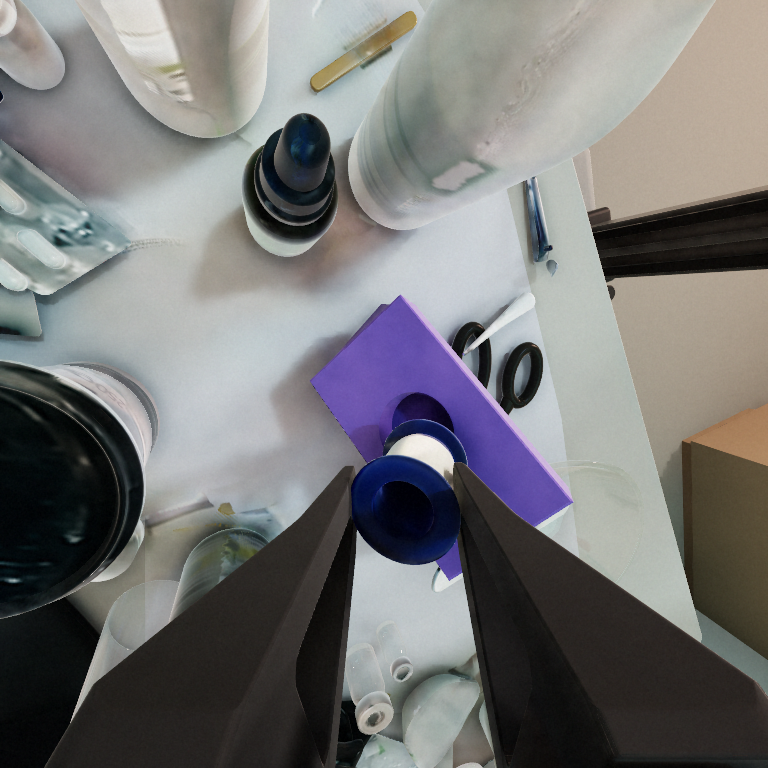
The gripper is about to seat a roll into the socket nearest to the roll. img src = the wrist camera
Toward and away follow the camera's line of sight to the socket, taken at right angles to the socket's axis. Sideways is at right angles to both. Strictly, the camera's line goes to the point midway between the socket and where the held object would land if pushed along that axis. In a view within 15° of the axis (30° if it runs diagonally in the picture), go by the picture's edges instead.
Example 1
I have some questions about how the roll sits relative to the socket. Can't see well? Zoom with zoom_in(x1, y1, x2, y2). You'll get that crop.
zoom_in(290, 320, 540, 570)
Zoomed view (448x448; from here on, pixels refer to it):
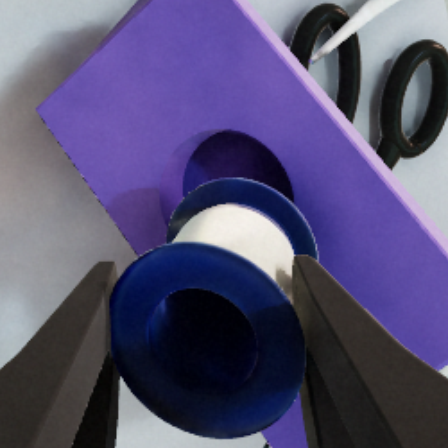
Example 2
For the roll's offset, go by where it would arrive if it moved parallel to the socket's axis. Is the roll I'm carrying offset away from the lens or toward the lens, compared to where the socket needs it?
It's offset toward the lens.
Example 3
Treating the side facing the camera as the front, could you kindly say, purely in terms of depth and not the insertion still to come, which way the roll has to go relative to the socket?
Toward the back
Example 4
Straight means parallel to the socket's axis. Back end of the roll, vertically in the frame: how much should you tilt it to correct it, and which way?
11°, up
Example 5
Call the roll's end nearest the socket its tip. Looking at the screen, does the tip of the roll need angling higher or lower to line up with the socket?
Lower
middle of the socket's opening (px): [224, 200]
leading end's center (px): [240, 252]
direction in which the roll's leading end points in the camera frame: [0.27, -0.16, 0.95]
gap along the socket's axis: 1.26 cm
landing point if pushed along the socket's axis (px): [256, 242]
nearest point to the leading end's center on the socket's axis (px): [206, 206]
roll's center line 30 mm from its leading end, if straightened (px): [190, 286]
